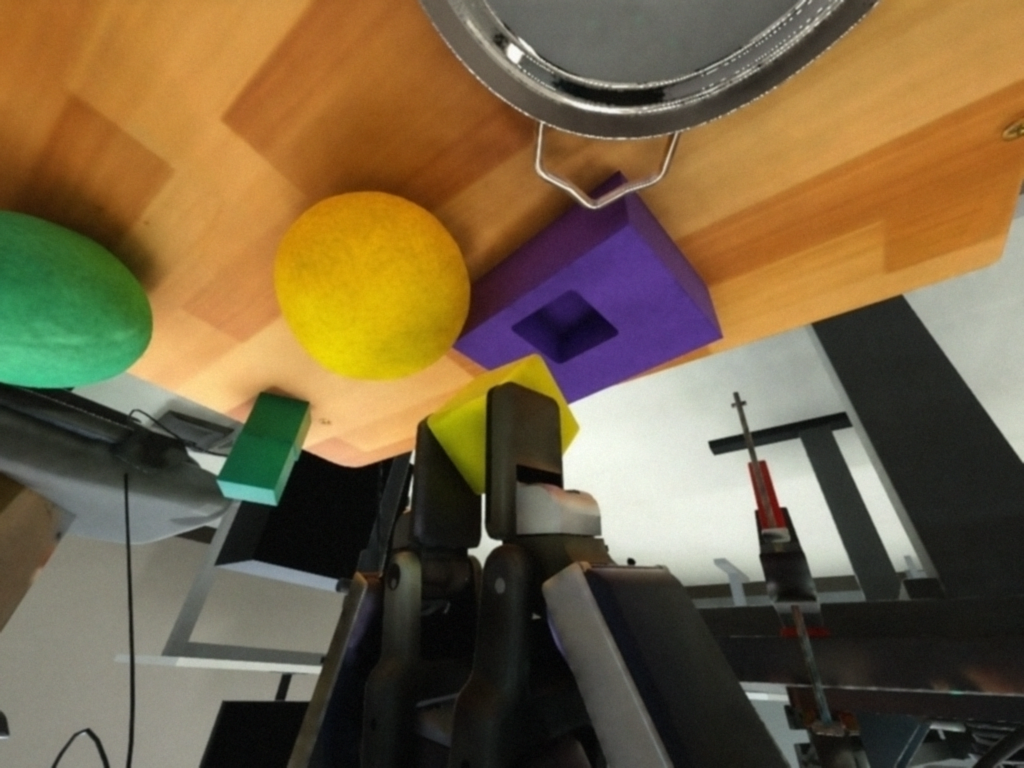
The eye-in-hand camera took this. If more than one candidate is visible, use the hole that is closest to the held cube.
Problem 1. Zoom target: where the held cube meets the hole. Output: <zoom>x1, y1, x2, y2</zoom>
<zoom>330, 200, 690, 560</zoom>
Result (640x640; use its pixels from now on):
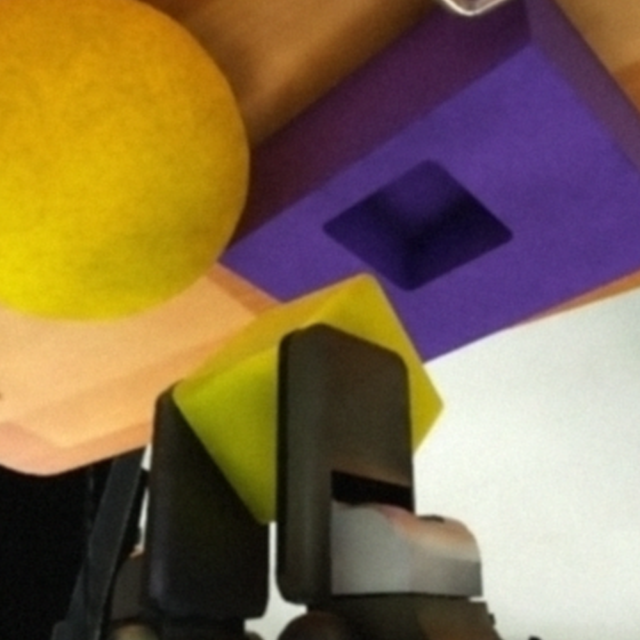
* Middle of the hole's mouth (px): [417, 232]
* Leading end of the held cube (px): [351, 357]
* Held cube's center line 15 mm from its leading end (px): [311, 401]
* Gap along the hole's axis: 34.0 mm
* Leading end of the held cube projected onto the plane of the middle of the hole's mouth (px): [355, 223]
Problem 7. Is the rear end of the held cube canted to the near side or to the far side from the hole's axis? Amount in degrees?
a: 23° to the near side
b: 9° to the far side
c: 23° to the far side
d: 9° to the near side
a
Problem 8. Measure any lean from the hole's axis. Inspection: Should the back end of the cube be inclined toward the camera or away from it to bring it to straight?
The back end should be inclined 23° away from the camera.
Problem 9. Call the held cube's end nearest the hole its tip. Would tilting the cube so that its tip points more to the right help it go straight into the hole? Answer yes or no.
no
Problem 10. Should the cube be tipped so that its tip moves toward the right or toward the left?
Its tip should move toward the left.
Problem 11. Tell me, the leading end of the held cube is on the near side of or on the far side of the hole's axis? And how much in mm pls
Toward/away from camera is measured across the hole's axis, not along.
3.1 mm to the near side
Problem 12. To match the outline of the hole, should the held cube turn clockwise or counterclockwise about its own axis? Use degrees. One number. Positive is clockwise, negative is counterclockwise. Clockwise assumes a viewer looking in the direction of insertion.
-4
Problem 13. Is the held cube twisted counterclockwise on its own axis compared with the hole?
No
